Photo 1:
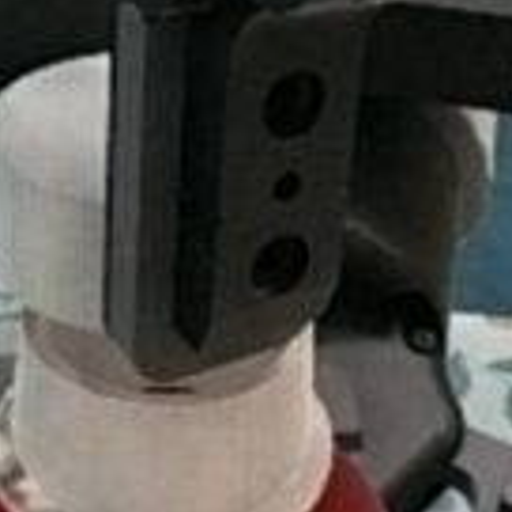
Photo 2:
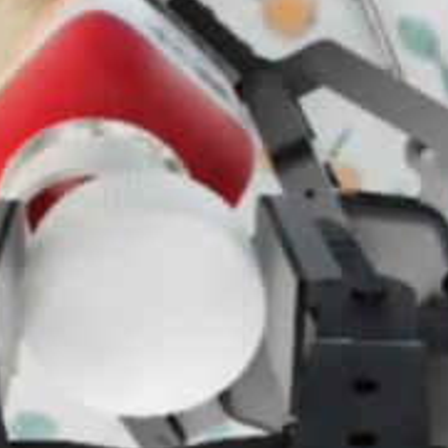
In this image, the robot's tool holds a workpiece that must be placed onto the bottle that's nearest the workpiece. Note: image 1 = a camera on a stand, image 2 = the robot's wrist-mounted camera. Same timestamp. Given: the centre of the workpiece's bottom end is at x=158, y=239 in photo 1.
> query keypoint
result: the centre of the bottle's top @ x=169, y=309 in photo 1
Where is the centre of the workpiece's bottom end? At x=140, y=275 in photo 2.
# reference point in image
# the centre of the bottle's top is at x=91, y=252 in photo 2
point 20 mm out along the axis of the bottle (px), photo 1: x=178, y=150
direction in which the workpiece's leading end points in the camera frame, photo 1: [-0.08, 0.94, 0.34]
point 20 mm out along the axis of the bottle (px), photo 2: x=86, y=303
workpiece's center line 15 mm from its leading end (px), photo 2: x=141, y=315
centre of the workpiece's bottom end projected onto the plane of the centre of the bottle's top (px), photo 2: x=140, y=266
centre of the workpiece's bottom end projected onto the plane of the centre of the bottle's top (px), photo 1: x=157, y=265

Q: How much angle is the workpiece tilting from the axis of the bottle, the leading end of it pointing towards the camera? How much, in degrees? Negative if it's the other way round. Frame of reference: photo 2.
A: 0

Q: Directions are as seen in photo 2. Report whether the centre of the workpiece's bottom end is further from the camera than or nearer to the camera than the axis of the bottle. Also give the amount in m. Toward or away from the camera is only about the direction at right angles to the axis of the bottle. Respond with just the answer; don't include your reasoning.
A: further, 0.0026 m

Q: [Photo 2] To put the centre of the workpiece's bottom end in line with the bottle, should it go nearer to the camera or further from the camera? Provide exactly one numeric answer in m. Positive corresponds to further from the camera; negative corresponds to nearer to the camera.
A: -0.0026
